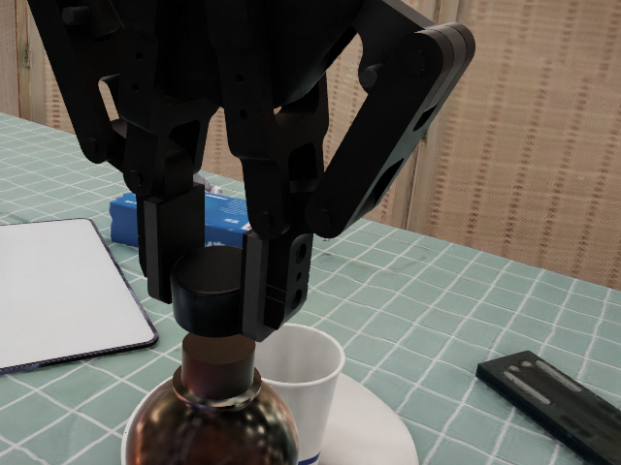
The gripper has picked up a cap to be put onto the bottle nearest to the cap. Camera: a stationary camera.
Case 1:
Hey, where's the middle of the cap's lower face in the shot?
[219, 308]

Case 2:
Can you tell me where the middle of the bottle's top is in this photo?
[219, 343]

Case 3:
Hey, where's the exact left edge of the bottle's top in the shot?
[181, 342]

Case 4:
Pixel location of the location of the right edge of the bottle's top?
[256, 344]

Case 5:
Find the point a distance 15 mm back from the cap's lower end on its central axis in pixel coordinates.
[217, 271]

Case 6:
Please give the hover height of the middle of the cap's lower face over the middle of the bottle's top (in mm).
13.8 mm

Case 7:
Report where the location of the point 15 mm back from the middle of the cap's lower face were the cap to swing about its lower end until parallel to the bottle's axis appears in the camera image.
[221, 268]

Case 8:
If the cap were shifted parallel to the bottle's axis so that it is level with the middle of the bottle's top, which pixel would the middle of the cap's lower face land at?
[218, 343]

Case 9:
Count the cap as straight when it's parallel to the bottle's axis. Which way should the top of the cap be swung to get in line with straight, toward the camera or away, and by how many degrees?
Away from the camera, 8.3°

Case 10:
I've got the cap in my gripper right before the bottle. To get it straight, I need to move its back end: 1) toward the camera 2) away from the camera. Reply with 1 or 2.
2

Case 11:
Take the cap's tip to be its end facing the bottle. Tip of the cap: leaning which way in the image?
Right

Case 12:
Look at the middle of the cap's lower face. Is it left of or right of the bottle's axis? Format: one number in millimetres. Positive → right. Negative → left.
-0.3
